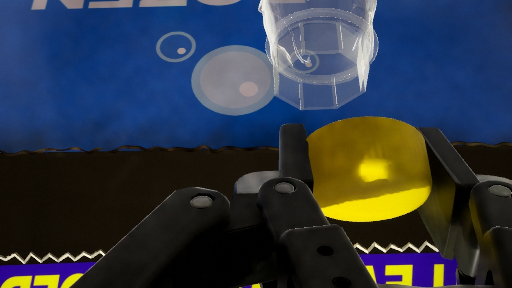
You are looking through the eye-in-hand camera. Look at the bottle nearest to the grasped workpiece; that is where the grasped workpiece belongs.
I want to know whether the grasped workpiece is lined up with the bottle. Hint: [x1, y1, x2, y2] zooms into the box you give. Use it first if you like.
[210, 0, 490, 280]
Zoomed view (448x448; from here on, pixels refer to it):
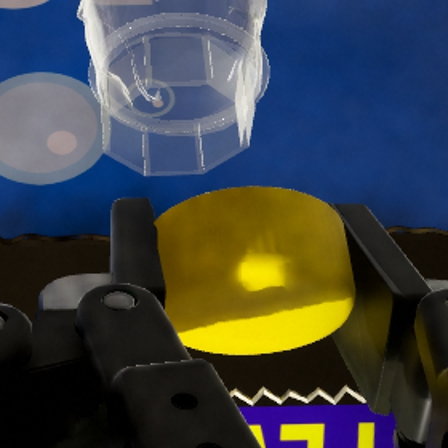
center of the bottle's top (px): (177, 131)
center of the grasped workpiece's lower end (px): (243, 239)
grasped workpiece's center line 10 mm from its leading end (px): (249, 288)
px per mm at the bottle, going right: 5.3
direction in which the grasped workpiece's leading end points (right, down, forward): [0.00, -0.85, 0.53]
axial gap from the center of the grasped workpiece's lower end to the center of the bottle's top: 22.7 mm
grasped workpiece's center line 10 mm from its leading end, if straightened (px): (249, 288)
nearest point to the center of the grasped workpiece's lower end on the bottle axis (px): (185, 232)
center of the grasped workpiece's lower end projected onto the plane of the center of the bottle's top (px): (231, 139)
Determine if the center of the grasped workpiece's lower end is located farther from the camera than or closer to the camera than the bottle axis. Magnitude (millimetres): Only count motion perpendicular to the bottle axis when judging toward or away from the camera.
4.3 mm farther
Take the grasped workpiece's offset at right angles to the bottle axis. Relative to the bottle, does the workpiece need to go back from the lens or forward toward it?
Forward toward the lens, 4.3 mm.
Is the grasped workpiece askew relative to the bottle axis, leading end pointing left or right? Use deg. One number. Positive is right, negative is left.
0.2
